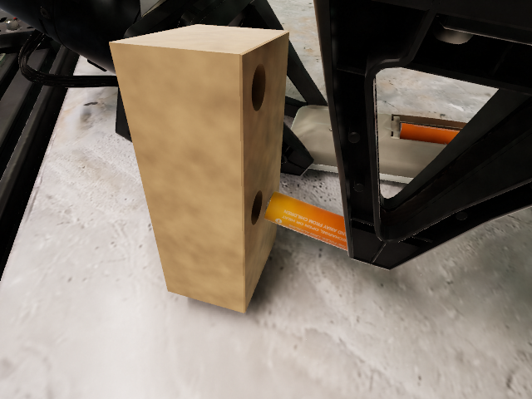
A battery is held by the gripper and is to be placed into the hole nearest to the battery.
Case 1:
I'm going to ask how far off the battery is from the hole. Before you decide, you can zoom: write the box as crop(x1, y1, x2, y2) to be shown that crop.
crop(230, 130, 400, 300)
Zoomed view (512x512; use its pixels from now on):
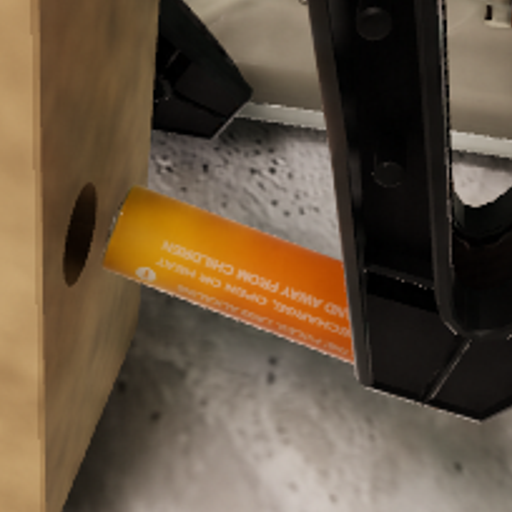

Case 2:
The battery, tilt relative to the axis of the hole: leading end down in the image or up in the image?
Up

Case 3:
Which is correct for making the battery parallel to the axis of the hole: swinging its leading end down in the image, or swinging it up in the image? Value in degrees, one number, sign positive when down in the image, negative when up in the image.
9

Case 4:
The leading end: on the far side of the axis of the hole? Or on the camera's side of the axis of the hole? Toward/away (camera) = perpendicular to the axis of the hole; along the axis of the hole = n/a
Far side

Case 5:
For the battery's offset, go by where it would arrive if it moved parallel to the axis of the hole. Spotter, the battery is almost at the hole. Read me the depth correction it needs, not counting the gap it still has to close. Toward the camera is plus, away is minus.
+2.1 mm

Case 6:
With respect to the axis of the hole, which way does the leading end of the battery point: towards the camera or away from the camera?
Towards

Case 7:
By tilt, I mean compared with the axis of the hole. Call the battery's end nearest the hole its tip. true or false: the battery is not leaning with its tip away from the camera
true

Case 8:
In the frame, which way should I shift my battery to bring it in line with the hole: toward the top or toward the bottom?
bottom

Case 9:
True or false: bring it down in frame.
True
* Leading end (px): (113, 223)
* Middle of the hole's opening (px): (80, 234)
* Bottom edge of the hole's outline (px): (70, 286)
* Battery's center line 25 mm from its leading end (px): (323, 303)
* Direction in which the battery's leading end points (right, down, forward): [-0.93, -0.35, 0.07]
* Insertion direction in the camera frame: [-0.96, -0.19, 0.22]
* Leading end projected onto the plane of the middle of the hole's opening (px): (88, 218)
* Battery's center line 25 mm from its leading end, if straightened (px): (336, 268)
